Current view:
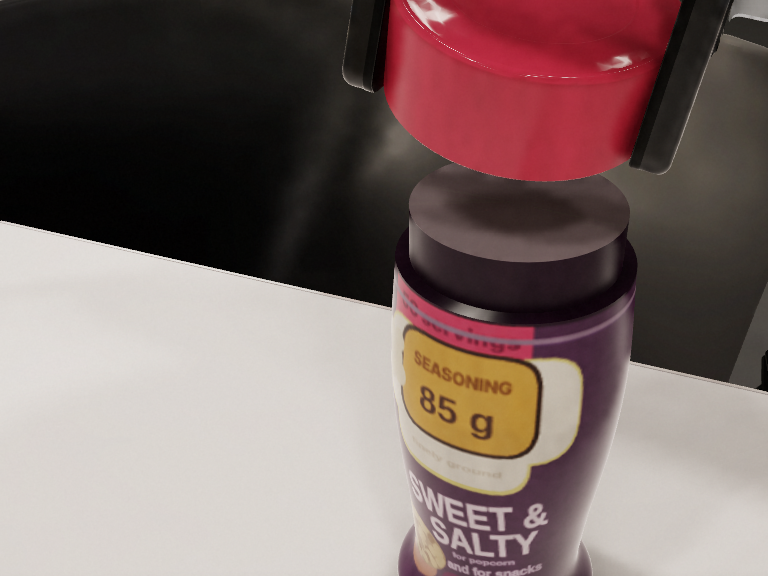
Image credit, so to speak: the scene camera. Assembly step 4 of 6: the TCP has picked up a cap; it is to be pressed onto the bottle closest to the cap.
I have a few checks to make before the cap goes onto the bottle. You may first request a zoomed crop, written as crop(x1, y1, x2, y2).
crop(330, 0, 700, 370)
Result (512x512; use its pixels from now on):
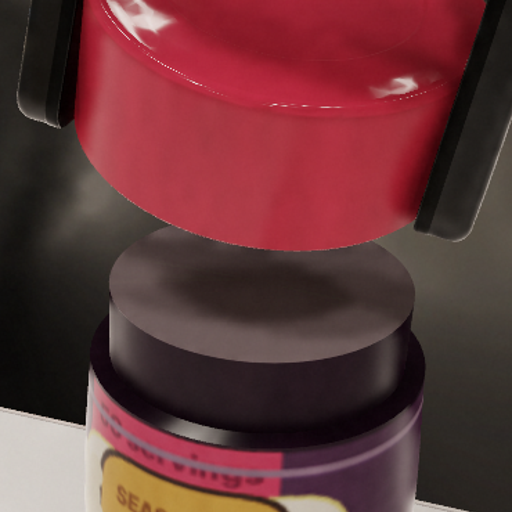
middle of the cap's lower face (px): (261, 128)
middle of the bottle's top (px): (260, 281)
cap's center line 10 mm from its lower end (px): (275, 63)
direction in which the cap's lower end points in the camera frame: [-0.07, 0.68, 0.73]
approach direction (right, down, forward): [0.02, 0.83, 0.56]
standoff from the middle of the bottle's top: 21 mm
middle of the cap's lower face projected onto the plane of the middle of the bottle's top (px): (252, 270)
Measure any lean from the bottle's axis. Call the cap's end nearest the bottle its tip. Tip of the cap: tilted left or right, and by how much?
Left by 7°
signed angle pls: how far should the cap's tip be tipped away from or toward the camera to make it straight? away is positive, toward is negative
-12°
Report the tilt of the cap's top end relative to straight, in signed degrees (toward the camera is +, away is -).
+12°
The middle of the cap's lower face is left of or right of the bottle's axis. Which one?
left
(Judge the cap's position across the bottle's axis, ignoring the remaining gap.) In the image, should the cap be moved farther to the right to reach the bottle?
Yes
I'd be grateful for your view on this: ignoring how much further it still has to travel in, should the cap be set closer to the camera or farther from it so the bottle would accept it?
closer
